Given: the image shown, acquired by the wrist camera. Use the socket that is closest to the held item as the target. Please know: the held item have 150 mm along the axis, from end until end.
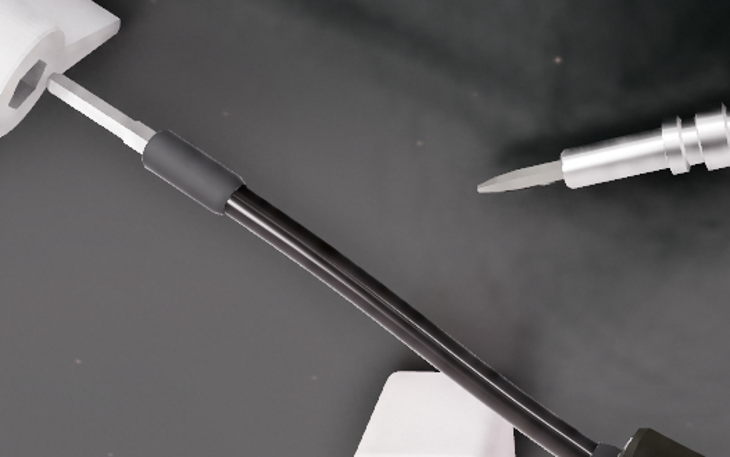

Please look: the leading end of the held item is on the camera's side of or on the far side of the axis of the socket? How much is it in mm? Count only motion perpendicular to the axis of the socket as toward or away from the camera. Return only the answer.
0.8 mm to the far side
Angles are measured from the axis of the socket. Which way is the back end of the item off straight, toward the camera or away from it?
Toward the camera, by 14°.
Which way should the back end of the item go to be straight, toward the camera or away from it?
Away from the camera, by 14°.
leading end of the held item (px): (51, 79)
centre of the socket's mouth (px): (27, 84)
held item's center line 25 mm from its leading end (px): (177, 164)
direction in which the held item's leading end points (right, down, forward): [-0.83, -0.55, 0.06]
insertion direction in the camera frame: [-0.83, -0.53, -0.18]
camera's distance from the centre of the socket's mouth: 20.8 cm
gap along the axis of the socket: 2.3 mm
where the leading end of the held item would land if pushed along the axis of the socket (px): (38, 71)
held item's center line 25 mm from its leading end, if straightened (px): (189, 165)
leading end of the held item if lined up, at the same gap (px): (40, 92)
